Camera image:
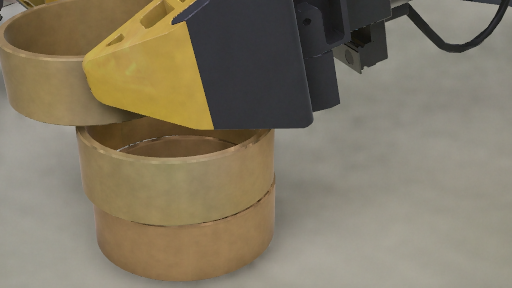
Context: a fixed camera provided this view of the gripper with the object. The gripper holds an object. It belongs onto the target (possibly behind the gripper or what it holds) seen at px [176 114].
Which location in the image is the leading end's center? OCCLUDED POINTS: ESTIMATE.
(105, 83)

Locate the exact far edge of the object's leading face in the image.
(106, 50)

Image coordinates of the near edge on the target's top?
(184, 161)

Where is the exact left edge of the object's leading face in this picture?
(8, 93)

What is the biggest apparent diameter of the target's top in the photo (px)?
199 px

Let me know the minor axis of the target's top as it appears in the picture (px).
84 px

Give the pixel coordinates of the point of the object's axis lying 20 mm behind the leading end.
(98, 31)

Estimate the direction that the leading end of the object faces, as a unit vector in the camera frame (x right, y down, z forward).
[0.03, 0.88, 0.48]

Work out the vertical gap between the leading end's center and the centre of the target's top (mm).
4.5 mm

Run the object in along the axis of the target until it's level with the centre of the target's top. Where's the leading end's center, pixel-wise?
(106, 95)

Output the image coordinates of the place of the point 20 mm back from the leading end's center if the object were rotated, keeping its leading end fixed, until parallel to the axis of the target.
(100, 31)

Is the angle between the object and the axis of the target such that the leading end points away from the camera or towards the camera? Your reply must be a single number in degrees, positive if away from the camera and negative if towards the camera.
0.9

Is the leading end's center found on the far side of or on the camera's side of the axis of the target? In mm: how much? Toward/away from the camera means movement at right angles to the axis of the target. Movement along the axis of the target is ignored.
far side, 20.7 mm

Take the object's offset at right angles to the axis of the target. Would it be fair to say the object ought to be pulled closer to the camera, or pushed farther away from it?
pulled

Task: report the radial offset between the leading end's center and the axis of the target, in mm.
31.6 mm
